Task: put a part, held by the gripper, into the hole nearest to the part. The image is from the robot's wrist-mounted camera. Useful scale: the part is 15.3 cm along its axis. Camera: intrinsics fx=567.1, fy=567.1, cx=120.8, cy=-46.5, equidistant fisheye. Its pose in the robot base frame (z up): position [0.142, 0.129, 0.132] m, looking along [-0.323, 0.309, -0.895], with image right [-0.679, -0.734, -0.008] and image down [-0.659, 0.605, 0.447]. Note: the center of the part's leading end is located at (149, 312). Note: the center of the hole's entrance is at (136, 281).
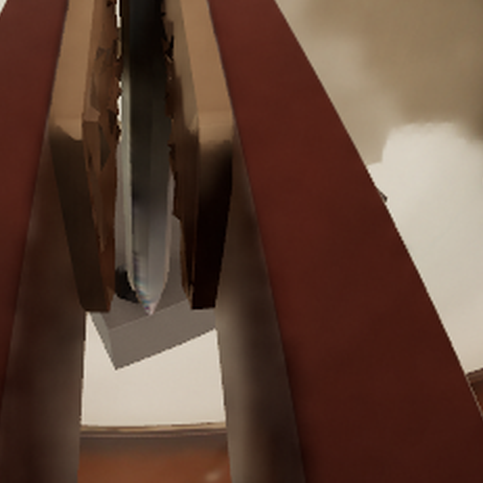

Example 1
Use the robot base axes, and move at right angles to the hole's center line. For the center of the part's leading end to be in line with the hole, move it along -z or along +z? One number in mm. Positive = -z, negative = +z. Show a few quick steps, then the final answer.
Move right ≈ -2.3 mm, along [-0.64, -0.77, -0.04]
Move to the far side ≈ 8.8 mm, along [0.02, 0.03, -1.00]
z: -2.3 × -0.04 + 8.8 × -1.0 = -8.7 mm
=> 8.7
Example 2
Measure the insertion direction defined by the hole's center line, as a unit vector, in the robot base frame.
[-0.77, 0.64, 0.00]
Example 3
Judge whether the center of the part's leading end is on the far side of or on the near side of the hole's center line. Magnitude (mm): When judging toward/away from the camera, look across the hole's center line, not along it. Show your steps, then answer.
Leading end at (149, 312), hole at (136, 281)
Gap along the axis ≈ 1.0 mm
Pushed straight in, it lands at (149, 314)
Its miss has a component of 33.9 px to the near side
Scale that way ≈ 3.86 px/mm
Offset = 33.9 / 3.86 = 8.8 mm
=> 8.8 mm to the near side
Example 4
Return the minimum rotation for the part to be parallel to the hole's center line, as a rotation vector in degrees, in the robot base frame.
[0, 0, 0]
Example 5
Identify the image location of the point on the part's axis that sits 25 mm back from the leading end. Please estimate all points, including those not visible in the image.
(147, 249)
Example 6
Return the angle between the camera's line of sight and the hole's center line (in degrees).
30
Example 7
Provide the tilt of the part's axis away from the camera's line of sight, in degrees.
28
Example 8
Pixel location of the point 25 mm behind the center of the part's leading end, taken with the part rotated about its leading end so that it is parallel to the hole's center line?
(146, 249)
